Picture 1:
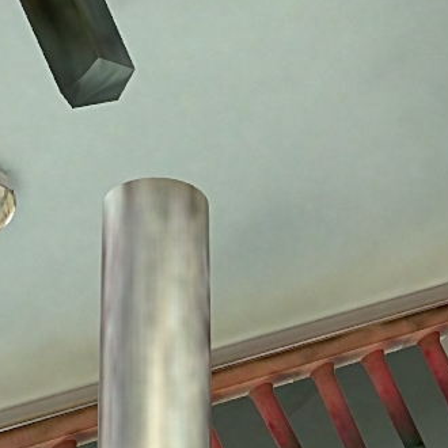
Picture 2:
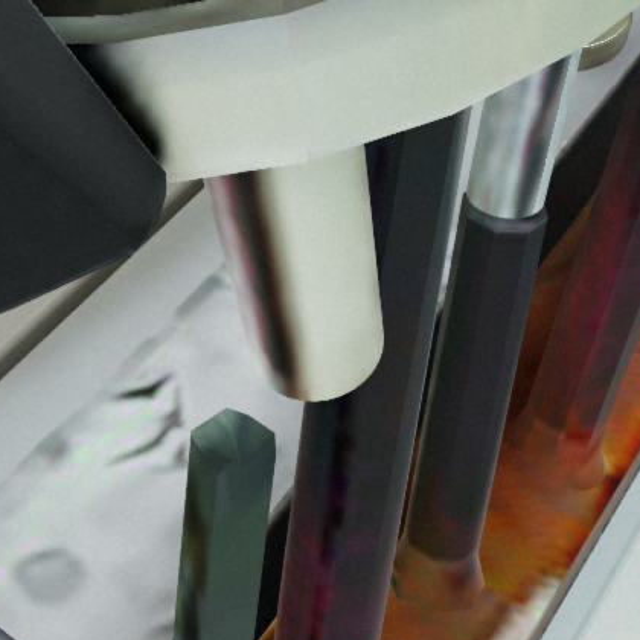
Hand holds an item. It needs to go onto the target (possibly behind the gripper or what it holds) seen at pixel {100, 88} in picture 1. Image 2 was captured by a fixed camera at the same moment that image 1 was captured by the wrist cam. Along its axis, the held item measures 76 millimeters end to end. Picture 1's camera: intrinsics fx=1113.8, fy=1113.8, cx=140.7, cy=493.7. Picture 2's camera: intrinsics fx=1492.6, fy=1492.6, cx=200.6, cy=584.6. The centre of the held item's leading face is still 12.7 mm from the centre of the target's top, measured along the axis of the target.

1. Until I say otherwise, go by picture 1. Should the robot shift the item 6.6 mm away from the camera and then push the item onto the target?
Not yet. That move goes the wrong way. Swing the item's tail end 19° right and 11° away from the camera, pivoting on its leading end. Shift the item 6.6 mm towards the camera. Then push it straight on.
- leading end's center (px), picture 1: [155, 207]
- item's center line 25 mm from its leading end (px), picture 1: [154, 408]
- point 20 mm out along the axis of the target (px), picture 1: [164, 246]
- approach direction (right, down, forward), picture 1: [-0.35, -0.92, 0.17]
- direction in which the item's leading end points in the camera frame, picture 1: [0.01, -0.95, 0.30]
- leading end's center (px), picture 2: [316, 341]
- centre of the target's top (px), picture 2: [234, 436]
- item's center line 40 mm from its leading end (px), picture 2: [259, 34]
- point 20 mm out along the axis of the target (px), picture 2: [250, 274]
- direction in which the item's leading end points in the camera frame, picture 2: [0.17, 0.37, 0.91]
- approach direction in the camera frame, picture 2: [-0.06, 0.64, 0.77]
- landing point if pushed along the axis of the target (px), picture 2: [301, 440]
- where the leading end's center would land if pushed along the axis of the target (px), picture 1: [117, 113]
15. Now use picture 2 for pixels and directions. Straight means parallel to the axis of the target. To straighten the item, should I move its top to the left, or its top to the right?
Top to the right
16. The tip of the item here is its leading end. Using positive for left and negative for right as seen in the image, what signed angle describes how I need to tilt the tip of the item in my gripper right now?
10°
